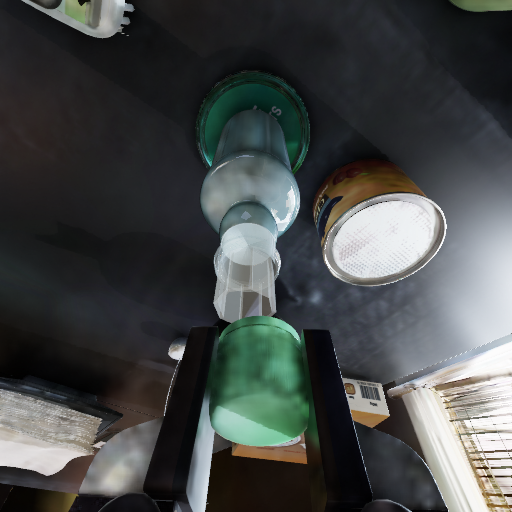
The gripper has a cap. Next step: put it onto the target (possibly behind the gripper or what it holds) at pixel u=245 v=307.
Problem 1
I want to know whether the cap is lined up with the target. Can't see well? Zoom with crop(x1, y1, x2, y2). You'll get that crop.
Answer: crop(170, 270, 400, 500)
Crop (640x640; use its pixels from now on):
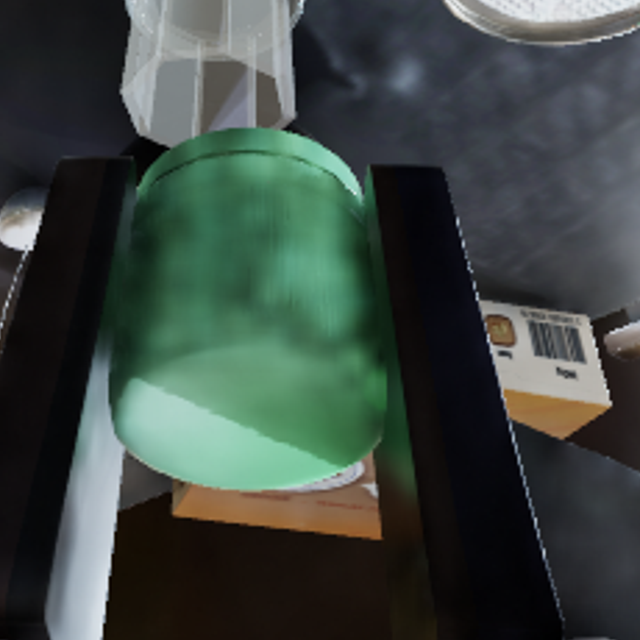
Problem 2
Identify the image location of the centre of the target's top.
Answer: (209, 105)
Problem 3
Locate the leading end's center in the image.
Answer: (249, 210)
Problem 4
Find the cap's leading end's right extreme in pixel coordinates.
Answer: (362, 213)
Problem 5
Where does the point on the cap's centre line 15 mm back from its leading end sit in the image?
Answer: (248, 338)
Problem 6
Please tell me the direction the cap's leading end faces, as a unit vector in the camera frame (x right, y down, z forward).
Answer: [0.01, -0.52, 0.86]
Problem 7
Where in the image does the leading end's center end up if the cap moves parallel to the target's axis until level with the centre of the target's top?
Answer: (248, 129)
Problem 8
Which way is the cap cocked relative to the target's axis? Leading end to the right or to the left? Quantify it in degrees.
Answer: Right, 1°
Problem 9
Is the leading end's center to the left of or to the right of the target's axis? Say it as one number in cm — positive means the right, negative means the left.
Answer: 0.5
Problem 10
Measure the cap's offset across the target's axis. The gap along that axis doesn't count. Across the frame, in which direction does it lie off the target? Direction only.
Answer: right
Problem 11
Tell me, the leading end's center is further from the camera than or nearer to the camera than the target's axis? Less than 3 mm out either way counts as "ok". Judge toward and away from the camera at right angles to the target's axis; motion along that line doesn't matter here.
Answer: Further
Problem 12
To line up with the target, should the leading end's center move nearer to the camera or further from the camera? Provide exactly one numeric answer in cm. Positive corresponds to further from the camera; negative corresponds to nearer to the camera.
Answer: -0.4
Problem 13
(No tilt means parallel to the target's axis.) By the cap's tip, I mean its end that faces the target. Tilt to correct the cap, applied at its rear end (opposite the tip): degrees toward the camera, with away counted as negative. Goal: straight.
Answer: -9°
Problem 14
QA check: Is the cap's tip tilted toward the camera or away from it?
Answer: The tip is tilted 9° away from the camera.
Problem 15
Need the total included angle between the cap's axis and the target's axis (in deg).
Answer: 9°
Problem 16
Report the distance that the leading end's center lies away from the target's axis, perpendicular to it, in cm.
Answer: 0.6 cm
